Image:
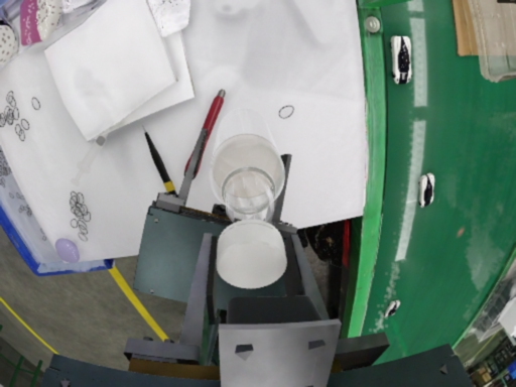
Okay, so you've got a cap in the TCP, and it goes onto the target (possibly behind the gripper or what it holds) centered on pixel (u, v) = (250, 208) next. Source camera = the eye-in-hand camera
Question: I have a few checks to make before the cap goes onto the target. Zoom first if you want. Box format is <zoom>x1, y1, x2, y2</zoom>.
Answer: <zoom>190, 170, 310, 290</zoom>
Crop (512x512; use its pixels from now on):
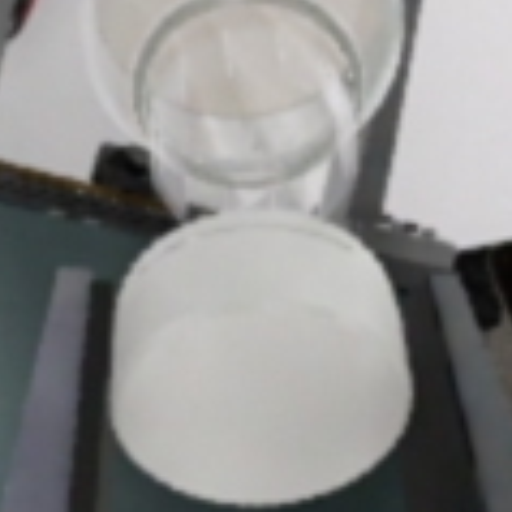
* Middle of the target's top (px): (254, 161)
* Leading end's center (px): (255, 318)
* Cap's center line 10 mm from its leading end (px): (258, 369)
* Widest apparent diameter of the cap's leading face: 278 px
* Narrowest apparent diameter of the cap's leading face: 204 px
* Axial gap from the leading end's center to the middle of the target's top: 30.9 mm
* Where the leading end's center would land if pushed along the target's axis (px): (245, 191)

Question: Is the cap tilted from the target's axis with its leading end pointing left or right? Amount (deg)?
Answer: Right, 1°

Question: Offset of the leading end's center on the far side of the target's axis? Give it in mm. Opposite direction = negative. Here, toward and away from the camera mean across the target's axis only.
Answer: 5.5

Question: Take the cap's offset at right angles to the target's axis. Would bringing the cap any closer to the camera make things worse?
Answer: No
